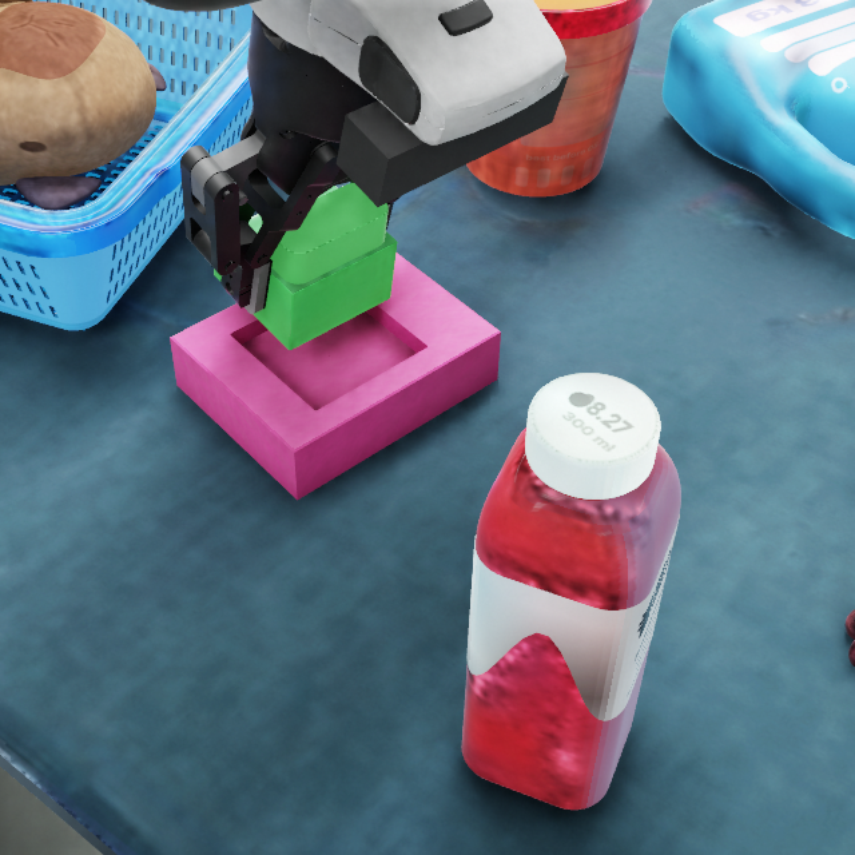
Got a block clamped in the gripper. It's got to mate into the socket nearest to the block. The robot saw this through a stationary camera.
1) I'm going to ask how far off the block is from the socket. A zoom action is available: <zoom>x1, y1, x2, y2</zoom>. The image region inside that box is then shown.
<zoom>110, 60, 560, 510</zoom>
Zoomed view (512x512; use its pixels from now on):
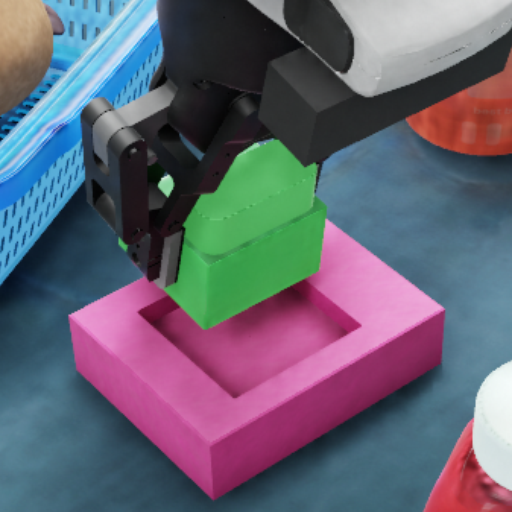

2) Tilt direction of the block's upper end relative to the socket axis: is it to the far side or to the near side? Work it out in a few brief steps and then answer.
Bottom at [219, 256]
30 mm back along its center line: [222, 205]
If it were straight, that would be at [216, 201]
The difference has a component of 3.7 px to the near side
At about 1.5 px/mm, that's 3.7 / 1.5 = 2.5 mm
Its upper end leans asin(2.5 / 30) = 5° that way, so its bottom points to the far side
So: near side

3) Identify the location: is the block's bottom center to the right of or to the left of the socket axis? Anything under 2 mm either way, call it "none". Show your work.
Bottom at [219, 256], socket at [249, 318]
Gap along the axis ≈ 7.2 mm
Pushed straight in, it lands at [220, 269]
Its miss has a component of 26.6 px left
Scale that way ≈ 2.35 px/mm
Offset = 26.6 / 2.35 = 11.3 mm
So: left

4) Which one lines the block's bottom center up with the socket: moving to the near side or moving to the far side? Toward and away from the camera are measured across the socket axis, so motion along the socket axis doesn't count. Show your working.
Bottom at [219, 256], socket at [249, 318]
Gap along the axis ≈ 7.2 mm
Pushed straight in, it lands at [220, 269]
Its miss has a component of 50.4 px to the far side
Scale that way ≈ 1.55 px/mm
Offset = 50.4 / 1.55 = 32.5 mm
So: near side

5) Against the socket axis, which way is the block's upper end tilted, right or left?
right
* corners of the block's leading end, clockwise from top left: [117, 243], [232, 188], [320, 270], [204, 330]
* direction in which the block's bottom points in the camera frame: [-0.11, 0.64, 0.76]
